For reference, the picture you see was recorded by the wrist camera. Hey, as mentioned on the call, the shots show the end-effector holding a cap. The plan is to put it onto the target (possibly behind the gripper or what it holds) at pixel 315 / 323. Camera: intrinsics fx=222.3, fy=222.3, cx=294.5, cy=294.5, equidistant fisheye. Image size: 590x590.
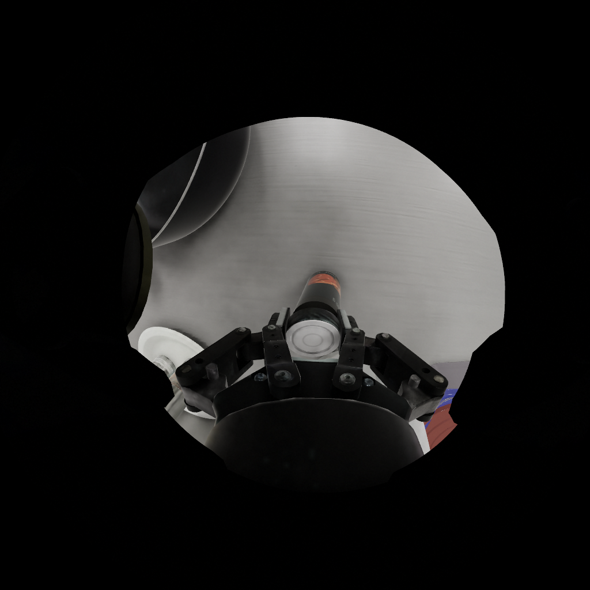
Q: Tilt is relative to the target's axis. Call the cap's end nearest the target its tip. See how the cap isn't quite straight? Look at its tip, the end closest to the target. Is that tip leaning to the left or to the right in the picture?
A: Left
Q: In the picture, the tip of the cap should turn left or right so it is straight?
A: right
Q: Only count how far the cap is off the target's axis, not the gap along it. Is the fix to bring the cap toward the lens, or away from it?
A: Away from the lens, 3 mm.
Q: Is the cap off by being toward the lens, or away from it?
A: Toward the lens, 3 mm.
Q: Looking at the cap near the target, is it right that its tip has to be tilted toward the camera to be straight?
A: No
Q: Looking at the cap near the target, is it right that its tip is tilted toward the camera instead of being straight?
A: Yes
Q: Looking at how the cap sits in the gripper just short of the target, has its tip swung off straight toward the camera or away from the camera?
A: Its tip has swung 15° toward the camera.
